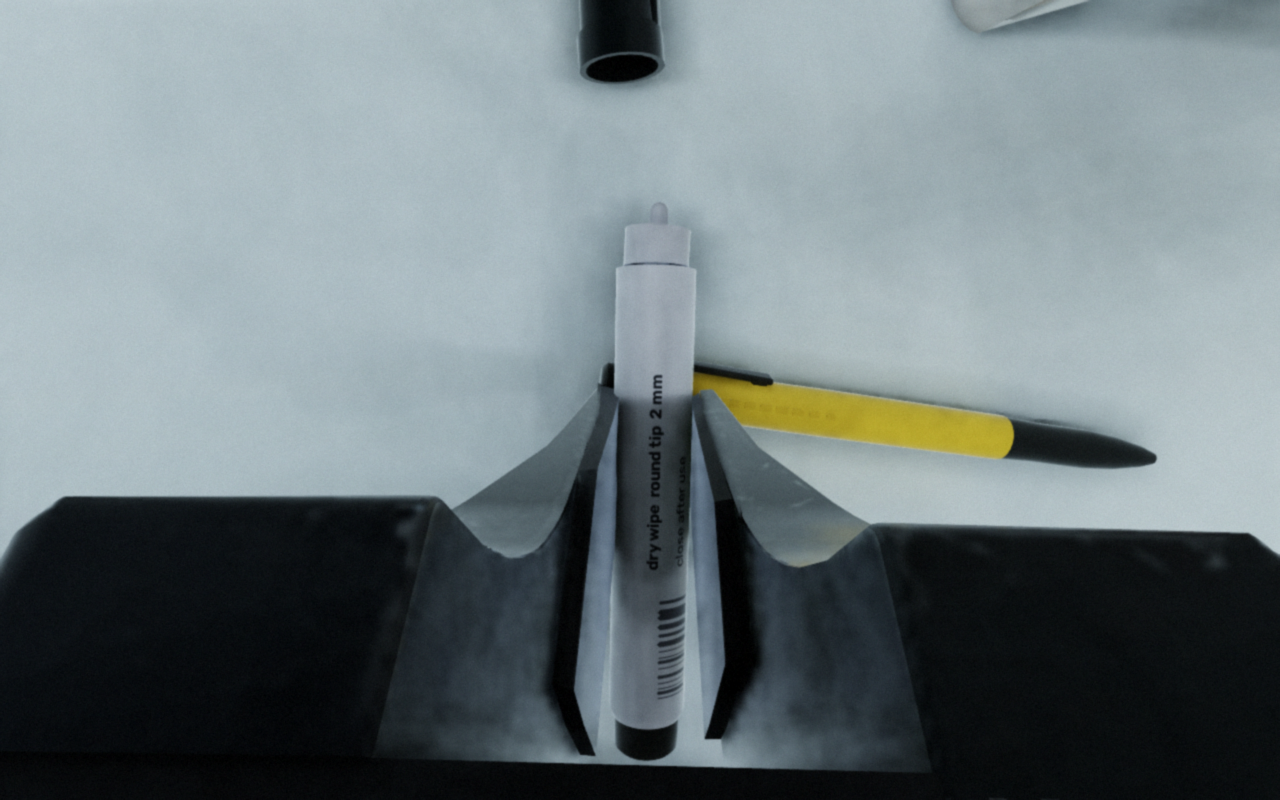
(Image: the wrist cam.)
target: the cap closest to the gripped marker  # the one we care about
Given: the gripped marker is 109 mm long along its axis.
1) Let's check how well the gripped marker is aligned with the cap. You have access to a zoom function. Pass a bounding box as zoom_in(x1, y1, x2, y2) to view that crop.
zoom_in(230, 0, 830, 600)
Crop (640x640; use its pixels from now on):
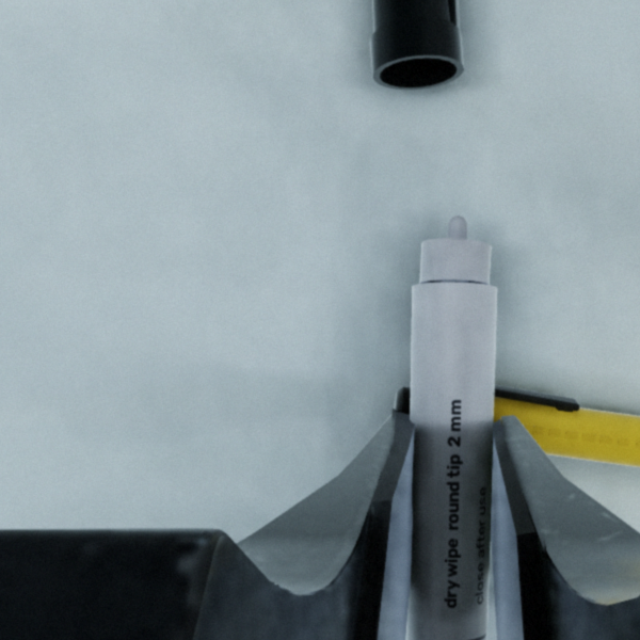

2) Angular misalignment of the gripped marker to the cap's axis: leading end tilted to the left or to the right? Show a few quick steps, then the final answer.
Leading end at [458, 215]
50 mm back along its center line: [452, 487]
If it were straight, that would be at [481, 485]
The difference has a component of 29.2 px to the left
At about 5.35 px/mm, that's 29.2 / 5.35 = 5.5 mm
Its back end leans asin(5.5 / 50) = 6° that way, so its leading end points to the right
So: Right

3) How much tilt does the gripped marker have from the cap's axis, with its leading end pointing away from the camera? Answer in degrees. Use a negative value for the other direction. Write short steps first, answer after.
Leading end at [458, 215]
50 mm back along its center line: [452, 487]
If it were straight, that would be at [481, 485]
The difference has a component of 1.5 px nearer to the camera
At about 0.91 px/mm, that's 1.5 / 0.91 = 1.6 mm
Its back end leans asin(1.6 / 50) = 2° that way, so its leading end points further from the camera
So: +2

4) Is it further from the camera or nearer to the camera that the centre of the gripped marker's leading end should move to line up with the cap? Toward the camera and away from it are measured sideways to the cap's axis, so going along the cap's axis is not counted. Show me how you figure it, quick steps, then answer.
Leading end at [458, 215], cap at [418, 73]
Gap along the axis ≈ 26.0 mm
Pushed straight in, it lands at [445, 67]
Its miss has a component of 3.2 px nearer to the camera
Scale that way ≈ 2.06 px/mm
Offset = 3.2 / 2.06 = 1.6 mm
So: Further

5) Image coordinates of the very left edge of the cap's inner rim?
[379, 77]

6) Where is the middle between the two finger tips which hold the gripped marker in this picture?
[451, 409]

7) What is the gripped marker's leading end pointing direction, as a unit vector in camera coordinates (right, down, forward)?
[0.02, -1.00, -0.06]

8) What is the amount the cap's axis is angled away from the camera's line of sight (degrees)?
70°

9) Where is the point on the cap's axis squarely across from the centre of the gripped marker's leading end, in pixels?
[431, 219]
